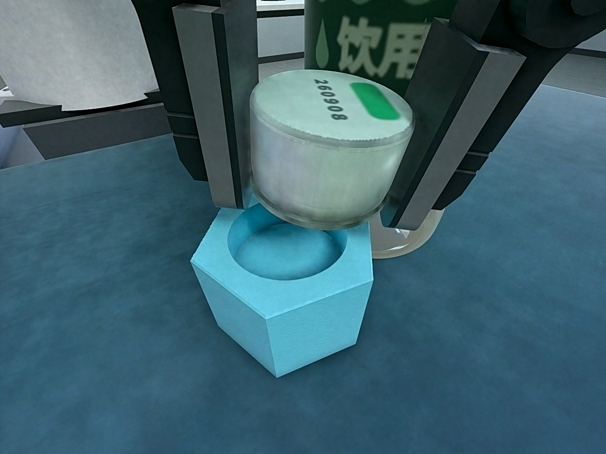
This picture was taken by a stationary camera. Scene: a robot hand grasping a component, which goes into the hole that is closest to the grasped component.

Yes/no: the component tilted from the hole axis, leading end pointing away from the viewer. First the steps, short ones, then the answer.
If it were straight, the component would be seen about 58° from end-on
It's seen about 53° from end-on
Its back end leans 58 - 53 = 5° toward the viewer, so its leading end points away from the viewer
So: yes

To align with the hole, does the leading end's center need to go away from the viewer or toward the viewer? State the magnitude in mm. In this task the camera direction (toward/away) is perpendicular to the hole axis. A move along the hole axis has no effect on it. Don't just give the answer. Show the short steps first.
Leading end at [319, 180], hole at [287, 231]
Gap along the axis ≈ 18.8 mm
Pushed straight in, it lands at [316, 234]
Its miss has a component of 3.1 px toward the viewer
Scale that way ≈ 2.3 px/mm
Offset = 3.1 / 2.3 = 1.3 mm
So: away, 1.3 mm
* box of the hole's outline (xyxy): [227, 197, 347, 280]
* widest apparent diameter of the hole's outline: 120 px
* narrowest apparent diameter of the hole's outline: 83 px
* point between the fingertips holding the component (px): [320, 175]
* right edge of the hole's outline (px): [347, 231]
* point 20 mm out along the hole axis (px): [284, 173]
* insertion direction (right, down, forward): [0.01, 0.74, 0.67]
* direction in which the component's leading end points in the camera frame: [-0.10, 0.67, 0.74]
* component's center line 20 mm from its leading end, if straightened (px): [322, 94]
